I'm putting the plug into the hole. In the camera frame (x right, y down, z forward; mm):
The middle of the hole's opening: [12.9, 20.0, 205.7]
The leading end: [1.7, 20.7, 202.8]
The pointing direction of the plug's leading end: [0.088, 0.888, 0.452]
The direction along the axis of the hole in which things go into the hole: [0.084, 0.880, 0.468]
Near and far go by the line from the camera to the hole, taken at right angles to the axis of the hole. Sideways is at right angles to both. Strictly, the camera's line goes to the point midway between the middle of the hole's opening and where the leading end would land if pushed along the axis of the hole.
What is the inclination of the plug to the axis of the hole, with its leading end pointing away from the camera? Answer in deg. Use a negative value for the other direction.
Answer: -1
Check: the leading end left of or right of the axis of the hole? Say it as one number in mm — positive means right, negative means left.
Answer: -11.2
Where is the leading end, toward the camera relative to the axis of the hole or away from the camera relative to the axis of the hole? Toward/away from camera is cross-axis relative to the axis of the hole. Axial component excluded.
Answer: toward
